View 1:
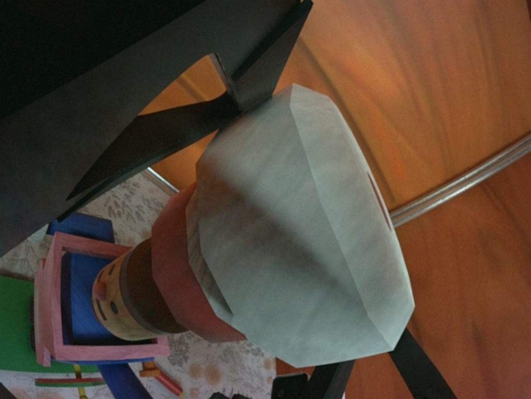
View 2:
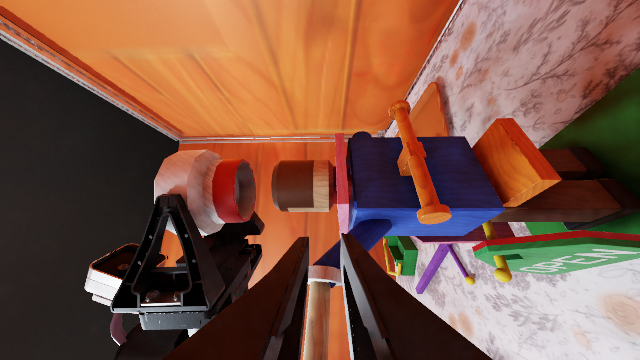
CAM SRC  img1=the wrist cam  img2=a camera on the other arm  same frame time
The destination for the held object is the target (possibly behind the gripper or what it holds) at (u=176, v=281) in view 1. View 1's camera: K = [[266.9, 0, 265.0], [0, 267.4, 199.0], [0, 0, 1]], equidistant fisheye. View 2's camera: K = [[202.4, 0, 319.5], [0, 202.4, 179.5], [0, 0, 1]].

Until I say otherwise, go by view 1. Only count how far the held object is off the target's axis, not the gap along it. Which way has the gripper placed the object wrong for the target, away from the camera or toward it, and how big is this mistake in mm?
Toward the camera, 4.9 mm.
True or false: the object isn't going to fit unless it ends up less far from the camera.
False
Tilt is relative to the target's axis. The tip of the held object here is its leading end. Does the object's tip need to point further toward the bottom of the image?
Yes
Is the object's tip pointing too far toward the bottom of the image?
No
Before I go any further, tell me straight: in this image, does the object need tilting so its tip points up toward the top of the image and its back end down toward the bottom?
No
